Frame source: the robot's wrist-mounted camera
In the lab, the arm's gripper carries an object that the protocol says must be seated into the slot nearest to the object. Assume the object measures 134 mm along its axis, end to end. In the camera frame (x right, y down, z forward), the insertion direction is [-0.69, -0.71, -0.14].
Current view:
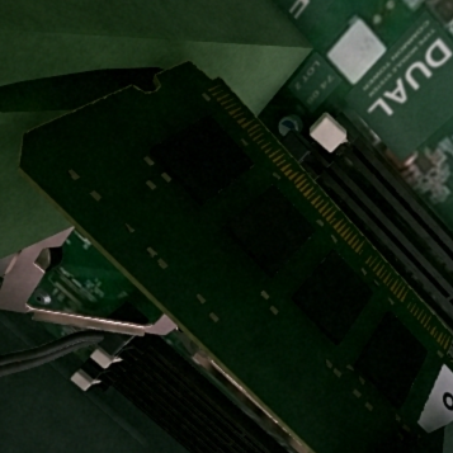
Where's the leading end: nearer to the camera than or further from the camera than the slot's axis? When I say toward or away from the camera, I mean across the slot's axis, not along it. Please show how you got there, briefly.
Leading end at (113, 95), slot at (104, 88)
Gap along the axis ≈ 2.4 mm
Pushed straight in, it lands at (98, 80)
Its miss has a component of 9.7 px nearer to the camera
Scale that way ≈ 3.93 px/mm
Offset = 9.7 / 3.93 = 2.5 mm
=> Nearer

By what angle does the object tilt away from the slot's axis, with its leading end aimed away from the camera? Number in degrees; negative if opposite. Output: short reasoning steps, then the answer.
Leading end at (113, 95)
50 mm back along its center line: (371, 364)
If it were straight, that would be at (378, 360)
The difference has a component of 2.1 px further from the camera
At about 2.64 px/mm, that's 2.1 / 2.64 = 0.8 mm
Its tail end leans asin(0.8 / 50) = 1° that way, so its leading end points nearer to the camera
=> -1

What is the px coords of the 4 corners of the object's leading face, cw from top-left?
(9, 138), (190, 58), (188, 64), (9, 144)

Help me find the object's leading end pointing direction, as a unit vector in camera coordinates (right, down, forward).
[-0.67, -0.72, -0.16]

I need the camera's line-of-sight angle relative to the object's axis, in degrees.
67°
